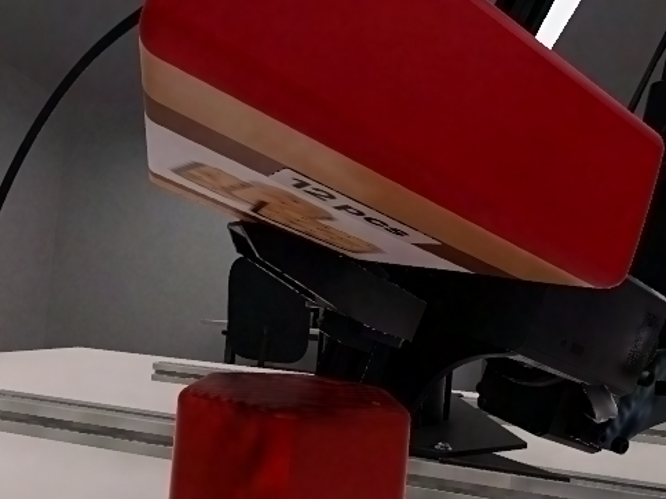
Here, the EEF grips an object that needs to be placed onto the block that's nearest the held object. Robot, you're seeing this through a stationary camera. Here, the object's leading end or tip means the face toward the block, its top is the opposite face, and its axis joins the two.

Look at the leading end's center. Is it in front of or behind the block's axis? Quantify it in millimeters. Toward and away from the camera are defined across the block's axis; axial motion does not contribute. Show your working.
Leading end at (292, 217), block at (293, 387)
Gap along the axis ≈ 30.0 mm
Pushed straight on, it lands at (276, 396)
Its miss has a component of 10.5 px toward the viewer
Scale that way ≈ 1.03 px/mm
Offset = 10.5 / 1.03 = 10.2 mm
So: 10.2 mm in front
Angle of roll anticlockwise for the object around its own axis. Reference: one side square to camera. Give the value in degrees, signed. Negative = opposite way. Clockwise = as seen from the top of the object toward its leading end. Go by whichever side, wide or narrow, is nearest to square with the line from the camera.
17
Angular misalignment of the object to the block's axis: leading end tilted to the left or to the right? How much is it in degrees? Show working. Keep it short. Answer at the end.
Leading end at (292, 217)
10 mm back along its center line: (313, 160)
If it were straight, that would be at (297, 158)
The difference has a component of 16.3 px to the right
At about 5.96 px/mm, that's 16.3 / 5.96 = 2.7 mm
Its top leans asin(2.7 / 10) = 16° that way, so its leading end points to the left
So: 16 degrees left
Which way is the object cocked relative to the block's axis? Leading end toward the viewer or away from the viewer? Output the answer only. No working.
Away
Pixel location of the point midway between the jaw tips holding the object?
(257, 193)
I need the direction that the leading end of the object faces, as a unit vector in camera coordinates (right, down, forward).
[-0.35, 0.93, 0.05]
